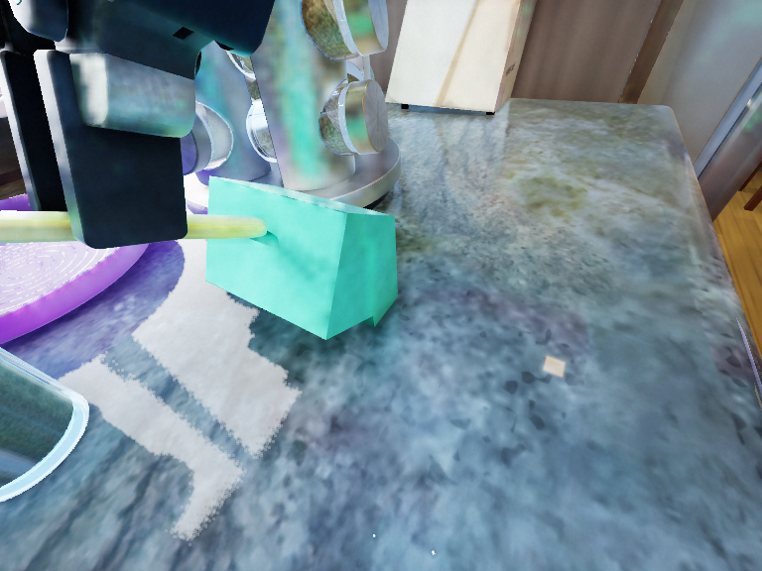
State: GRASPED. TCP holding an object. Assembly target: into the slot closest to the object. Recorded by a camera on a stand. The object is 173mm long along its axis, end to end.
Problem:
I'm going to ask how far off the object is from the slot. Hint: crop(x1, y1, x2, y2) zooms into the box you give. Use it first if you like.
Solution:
crop(0, 0, 440, 440)
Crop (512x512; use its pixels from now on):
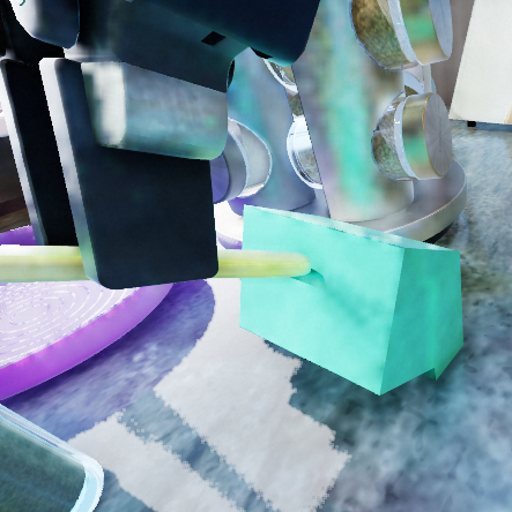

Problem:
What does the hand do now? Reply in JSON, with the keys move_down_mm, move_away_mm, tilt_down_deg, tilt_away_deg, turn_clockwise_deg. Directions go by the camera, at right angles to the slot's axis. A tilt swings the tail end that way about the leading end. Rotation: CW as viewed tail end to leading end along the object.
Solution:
{"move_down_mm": 4.4, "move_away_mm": 4.0, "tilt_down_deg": -1, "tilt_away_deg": 3, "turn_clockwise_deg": 0}
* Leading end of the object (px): (301, 260)
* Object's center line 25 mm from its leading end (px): (234, 261)
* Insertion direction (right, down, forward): [0.47, -0.17, 0.87]
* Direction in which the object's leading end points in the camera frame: [0.42, -0.19, 0.89]
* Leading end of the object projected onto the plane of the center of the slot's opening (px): (308, 260)
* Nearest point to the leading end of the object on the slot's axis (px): (295, 273)
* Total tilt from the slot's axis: 4°
